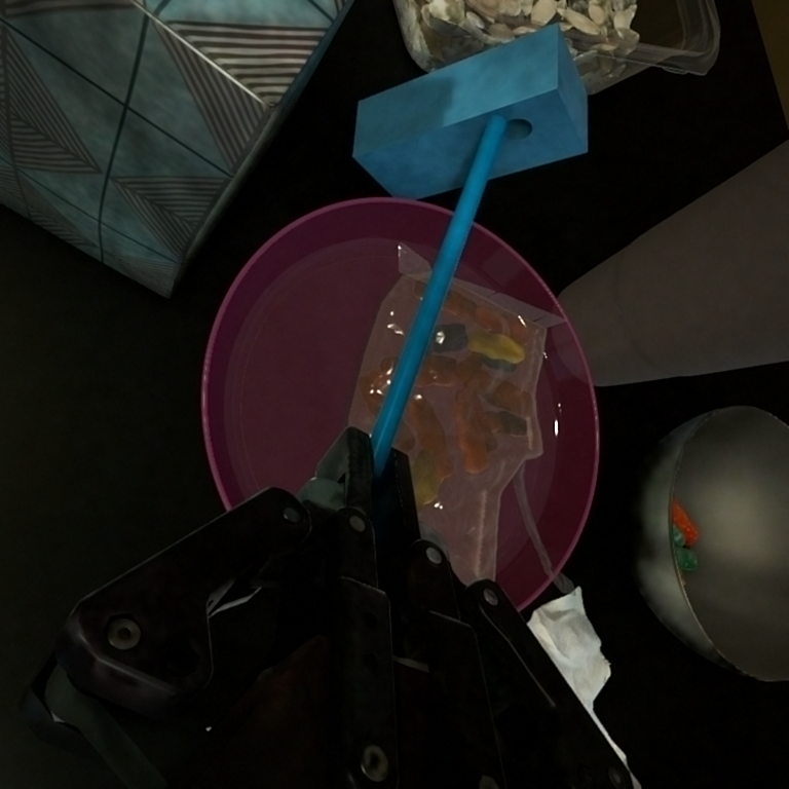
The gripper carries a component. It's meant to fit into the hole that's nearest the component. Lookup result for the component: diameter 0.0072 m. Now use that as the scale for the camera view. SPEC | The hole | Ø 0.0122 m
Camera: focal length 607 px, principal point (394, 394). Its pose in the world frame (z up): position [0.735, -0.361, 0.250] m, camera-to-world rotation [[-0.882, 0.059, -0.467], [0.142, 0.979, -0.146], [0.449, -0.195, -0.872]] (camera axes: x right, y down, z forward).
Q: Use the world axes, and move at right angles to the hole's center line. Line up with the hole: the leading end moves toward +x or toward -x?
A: -x
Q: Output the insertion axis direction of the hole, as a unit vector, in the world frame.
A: [-0.24, -0.97, 0.00]
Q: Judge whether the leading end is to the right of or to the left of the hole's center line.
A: Left
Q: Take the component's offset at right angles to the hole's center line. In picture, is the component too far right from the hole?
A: No
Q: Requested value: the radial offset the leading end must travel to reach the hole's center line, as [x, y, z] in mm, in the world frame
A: [-10.5, 2.6, -3.1]
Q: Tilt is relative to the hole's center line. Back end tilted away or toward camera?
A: toward
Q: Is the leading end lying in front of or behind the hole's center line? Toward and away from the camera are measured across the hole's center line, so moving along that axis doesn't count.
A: In front
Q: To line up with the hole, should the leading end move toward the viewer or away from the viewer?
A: Away
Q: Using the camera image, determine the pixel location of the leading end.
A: (498, 121)
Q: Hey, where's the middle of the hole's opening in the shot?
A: (516, 129)
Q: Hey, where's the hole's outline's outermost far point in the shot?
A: (516, 139)
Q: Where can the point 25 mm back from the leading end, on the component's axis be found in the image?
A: (479, 172)
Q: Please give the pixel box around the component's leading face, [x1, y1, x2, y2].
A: [489, 113, 507, 128]
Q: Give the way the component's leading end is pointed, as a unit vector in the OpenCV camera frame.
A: [0.33, -0.89, 0.31]
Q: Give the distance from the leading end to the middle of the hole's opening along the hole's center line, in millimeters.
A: 3.1 mm
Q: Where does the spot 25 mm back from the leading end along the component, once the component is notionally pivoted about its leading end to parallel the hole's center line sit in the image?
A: (496, 178)
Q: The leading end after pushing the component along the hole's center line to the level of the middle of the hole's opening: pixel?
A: (498, 114)
